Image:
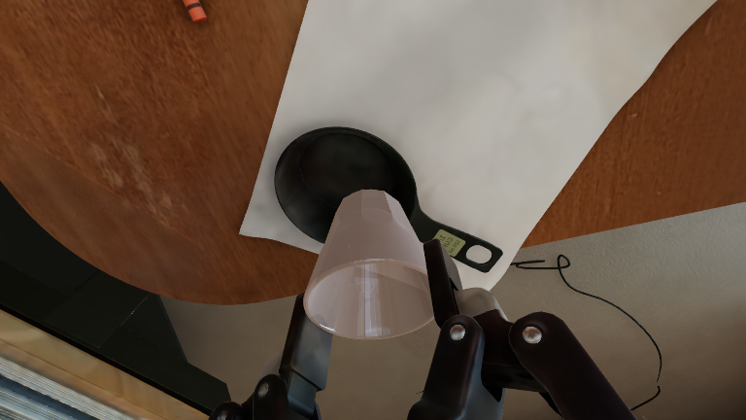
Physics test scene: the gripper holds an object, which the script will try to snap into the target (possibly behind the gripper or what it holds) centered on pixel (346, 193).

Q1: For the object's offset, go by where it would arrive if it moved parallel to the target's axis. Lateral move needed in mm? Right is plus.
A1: -13 mm

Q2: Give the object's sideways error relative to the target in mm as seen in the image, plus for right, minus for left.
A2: +13 mm

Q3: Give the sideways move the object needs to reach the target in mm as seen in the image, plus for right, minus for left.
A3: -13 mm

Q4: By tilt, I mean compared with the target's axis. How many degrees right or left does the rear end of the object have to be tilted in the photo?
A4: 2.1° left.

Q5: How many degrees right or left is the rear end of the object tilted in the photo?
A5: 2.1° right.

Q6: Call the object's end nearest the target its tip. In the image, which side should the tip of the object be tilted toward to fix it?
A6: Right

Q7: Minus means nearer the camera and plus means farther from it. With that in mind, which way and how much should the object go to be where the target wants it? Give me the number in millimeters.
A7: +2 mm

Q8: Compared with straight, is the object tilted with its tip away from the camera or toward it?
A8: It's tilted with its tip toward the camera.
